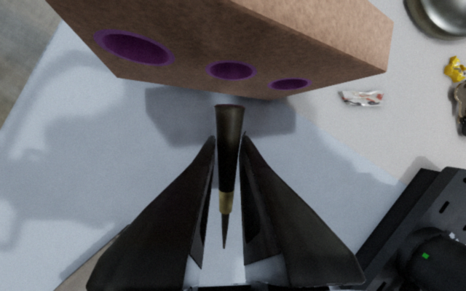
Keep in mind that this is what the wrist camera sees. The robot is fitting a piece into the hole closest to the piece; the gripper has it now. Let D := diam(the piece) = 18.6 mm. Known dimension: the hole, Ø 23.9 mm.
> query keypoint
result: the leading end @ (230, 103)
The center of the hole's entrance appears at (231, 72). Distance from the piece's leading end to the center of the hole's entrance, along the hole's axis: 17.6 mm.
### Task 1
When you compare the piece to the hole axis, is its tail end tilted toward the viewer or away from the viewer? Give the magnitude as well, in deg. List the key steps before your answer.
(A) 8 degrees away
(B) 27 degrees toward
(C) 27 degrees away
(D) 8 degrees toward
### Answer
Leading end at (230, 103)
50 mm back along its center line: (226, 182)
If it were straight, that would be at (227, 187)
The difference has a component of 4.2 px away from the viewer
At about 0.6 px/mm, that's 4.2 / 0.6 = 7.0 mm
Its tail end leans asin(7.0 / 50) = 8° that way, so its leading end points toward the viewer
Final answer: A

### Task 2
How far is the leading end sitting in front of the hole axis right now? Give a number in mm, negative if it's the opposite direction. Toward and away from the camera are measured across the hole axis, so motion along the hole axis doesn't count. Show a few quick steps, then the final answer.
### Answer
Leading end at (230, 103), hole at (231, 72)
Gap along the axis ≈ 17.6 mm
Pushed straight in, it lands at (231, 71)
Its miss has a component of 0.4 px toward the viewer
Scale that way ≈ 0.69 px/mm
Offset = 0.4 / 0.69 = 0.6 mm
Final answer: 0.6

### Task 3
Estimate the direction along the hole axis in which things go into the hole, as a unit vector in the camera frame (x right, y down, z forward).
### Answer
[0.04, -0.99, -0.11]

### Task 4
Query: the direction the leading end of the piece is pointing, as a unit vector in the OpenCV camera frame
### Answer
[0.05, -0.97, -0.25]

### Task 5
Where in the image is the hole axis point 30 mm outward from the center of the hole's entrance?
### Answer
(229, 125)
